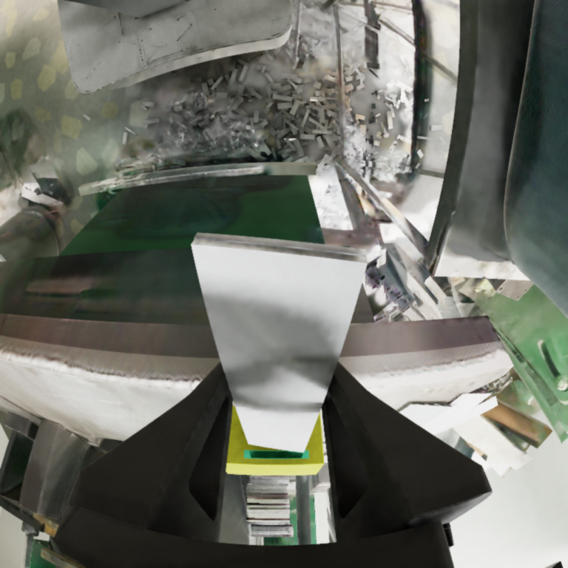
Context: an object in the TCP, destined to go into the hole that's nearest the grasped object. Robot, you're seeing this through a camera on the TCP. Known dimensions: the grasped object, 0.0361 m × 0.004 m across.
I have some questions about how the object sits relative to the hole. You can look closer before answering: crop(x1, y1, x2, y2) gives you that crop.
crop(170, 290, 370, 490)
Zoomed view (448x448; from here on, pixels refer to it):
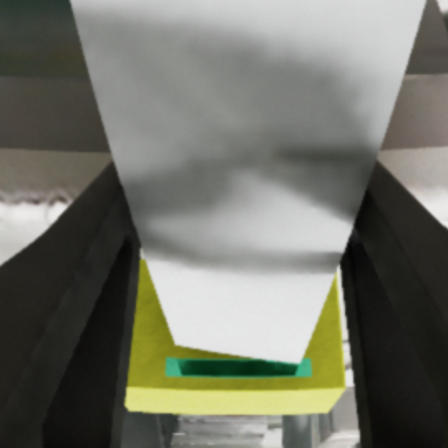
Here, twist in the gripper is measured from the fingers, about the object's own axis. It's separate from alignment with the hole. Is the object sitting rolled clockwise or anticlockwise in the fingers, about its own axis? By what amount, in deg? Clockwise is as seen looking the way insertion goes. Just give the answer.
9° clockwise
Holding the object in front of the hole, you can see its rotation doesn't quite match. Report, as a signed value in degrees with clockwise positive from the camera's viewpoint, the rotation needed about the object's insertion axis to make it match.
-9 degrees
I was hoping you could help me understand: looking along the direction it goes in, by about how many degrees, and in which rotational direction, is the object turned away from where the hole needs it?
9° clockwise
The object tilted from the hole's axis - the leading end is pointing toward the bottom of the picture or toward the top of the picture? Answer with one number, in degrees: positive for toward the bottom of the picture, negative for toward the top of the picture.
-1
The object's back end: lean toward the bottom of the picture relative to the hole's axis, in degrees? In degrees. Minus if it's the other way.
1
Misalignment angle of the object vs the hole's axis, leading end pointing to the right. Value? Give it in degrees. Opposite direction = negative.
0
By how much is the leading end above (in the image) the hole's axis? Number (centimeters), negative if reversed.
0.39
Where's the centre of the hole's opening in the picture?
[238, 368]
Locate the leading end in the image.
[238, 348]
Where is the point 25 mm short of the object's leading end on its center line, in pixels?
[238, 326]
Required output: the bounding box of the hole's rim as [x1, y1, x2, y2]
[175, 359, 301, 375]
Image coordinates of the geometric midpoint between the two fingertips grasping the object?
[239, 171]
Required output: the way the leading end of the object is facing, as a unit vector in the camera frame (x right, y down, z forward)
[-0.02, 0.73, 0.68]
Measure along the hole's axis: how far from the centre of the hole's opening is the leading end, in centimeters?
Unclear from nearly end-on: roughly 0.00 to 1.40 cm. A look from the side would settle it.
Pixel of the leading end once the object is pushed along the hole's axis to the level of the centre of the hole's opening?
[238, 356]
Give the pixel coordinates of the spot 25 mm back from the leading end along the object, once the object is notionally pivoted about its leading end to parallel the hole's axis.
[237, 323]
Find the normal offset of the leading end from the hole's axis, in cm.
0.39
